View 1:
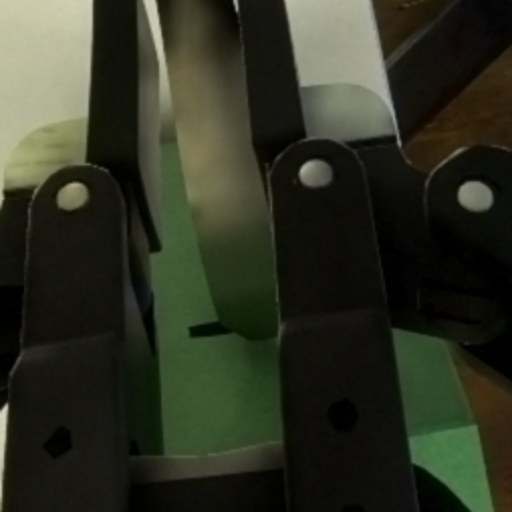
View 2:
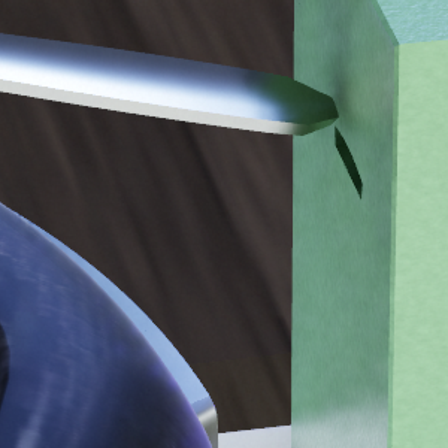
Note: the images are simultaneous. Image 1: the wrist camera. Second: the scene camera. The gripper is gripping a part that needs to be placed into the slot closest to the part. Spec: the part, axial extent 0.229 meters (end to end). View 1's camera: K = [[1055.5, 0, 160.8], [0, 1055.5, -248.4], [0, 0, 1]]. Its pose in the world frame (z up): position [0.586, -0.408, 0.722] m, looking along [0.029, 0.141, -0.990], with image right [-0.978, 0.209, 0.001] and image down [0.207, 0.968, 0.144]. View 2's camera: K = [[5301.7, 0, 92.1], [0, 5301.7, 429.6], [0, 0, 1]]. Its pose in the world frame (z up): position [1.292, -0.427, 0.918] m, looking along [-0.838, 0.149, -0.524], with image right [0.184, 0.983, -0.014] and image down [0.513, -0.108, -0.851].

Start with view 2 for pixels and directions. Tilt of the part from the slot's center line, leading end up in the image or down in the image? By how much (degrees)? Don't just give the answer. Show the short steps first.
Leading end at (333, 110)
30 mm back along its center line: (146, 82)
If it were straight, that would be at (140, 130)
The difference has a component of 46.7 px up in the image
At about 6.62 px/mm, that's 46.7 / 6.62 = 7.1 mm
Its tail end leans asin(7.1 / 30) = 14° that way, so its leading end points down in the image
Answer: Down, 14°

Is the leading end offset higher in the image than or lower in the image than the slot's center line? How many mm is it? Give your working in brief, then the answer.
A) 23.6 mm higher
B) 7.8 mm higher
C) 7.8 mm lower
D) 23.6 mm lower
Leading end at (333, 110), slot at (348, 160)
Gap along the axis ≈ 1.0 mm
Pushed straight in, it lands at (339, 109)
Its miss has a component of 51.2 px up in the image
Scale that way ≈ 6.57 px/mm
Offset = 51.2 / 6.57 = 7.8 mm
Answer: B

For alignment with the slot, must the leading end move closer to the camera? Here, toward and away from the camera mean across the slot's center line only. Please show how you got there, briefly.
View 2: leading end at (333, 110), slot at (348, 160)
View 1: leading end at (263, 334), slot at (232, 325)
Let g be the gap along the axis, d the offset away from view 2's camera, and s the offset downward in view 2
s ≈ -7.8 mm
In view 2 it looks 1.5 mm out along the axis: 0.98 g + 0.2 d = 1.5
In view 1 it looks 5.6 mm across the axis (right is positive): 0.91 d - 0.41 s = 5.6
Solving: g = 1.0 mm, d = 2.6 mm
Answer: Yes

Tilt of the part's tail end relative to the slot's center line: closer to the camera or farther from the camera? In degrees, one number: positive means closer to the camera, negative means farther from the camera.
6
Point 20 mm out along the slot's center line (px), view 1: (212, 235)
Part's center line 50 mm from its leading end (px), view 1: (223, 140)
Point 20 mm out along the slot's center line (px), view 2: (219, 173)
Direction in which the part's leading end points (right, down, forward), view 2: [0.96, 0.13, 0.26]
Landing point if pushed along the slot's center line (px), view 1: (264, 339)
